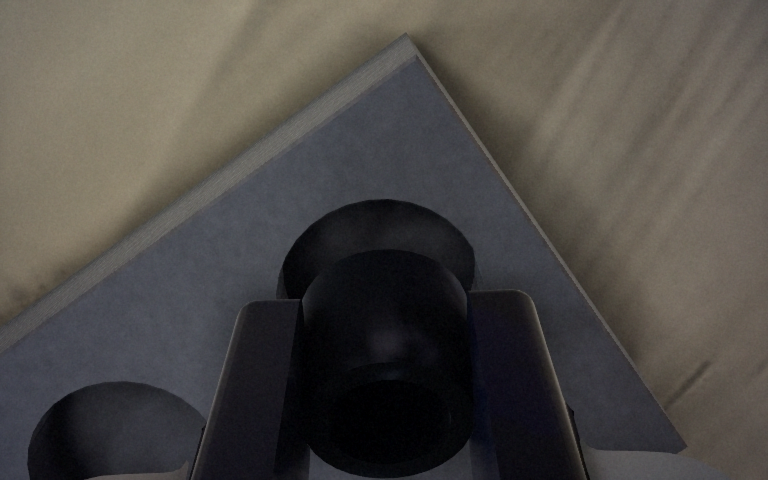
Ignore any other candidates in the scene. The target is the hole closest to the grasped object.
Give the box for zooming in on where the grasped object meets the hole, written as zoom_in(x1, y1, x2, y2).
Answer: zoom_in(160, 110, 510, 460)
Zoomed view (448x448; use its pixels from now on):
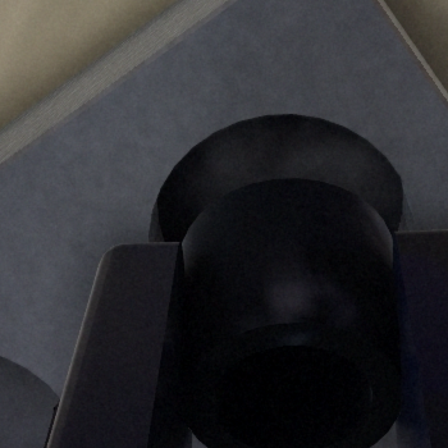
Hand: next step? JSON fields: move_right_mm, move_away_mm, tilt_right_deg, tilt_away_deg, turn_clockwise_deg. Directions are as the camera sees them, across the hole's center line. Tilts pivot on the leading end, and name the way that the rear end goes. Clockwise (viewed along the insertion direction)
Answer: {"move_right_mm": -0.3, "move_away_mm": -0.6, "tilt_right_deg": 1, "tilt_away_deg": -18, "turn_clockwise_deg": 0}
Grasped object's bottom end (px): (287, 263)
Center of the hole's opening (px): (282, 242)
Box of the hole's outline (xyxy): [148, 113, 415, 360]
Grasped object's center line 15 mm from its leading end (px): (291, 382)
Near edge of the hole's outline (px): (274, 112)
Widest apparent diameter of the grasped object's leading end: 215 px
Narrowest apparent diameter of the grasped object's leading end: 159 px
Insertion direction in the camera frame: [-0.03, -0.33, 0.94]
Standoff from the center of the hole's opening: 3.6 mm
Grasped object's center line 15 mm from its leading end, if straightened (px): (291, 337)
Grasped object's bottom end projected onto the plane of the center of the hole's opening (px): (286, 247)
